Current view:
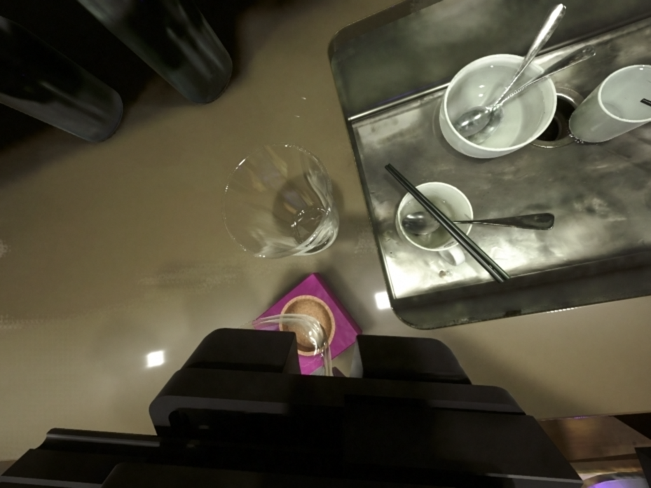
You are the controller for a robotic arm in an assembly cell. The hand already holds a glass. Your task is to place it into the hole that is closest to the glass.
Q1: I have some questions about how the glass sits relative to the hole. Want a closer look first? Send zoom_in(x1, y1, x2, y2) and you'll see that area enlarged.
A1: zoom_in(280, 250, 410, 380)
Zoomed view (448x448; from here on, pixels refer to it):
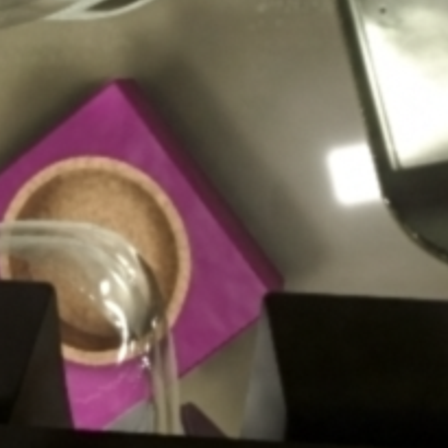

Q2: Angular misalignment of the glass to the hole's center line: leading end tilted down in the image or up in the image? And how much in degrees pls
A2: 2.9° up

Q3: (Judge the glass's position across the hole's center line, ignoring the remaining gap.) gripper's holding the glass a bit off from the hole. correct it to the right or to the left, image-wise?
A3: to the left

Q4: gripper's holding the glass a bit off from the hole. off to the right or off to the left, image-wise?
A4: to the right

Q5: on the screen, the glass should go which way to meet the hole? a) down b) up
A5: b

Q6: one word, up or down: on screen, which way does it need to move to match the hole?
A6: up

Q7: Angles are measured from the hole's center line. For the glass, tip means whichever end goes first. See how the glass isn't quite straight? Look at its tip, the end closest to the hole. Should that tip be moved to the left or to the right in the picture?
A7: Right

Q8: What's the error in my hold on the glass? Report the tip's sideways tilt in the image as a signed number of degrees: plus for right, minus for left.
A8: -3.3°
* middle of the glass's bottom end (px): (79, 305)
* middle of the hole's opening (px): (91, 258)
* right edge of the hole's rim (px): (178, 263)
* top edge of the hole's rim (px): (92, 167)
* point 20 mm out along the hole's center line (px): (70, 276)
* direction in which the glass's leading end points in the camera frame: [0.16, 0.06, 0.98]
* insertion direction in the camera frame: [0.22, 0.11, 0.97]
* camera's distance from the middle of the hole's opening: 25.4 cm
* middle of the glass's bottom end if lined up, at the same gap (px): (56, 286)
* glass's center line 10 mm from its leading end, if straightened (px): (67, 317)
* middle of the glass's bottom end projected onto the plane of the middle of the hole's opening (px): (111, 274)
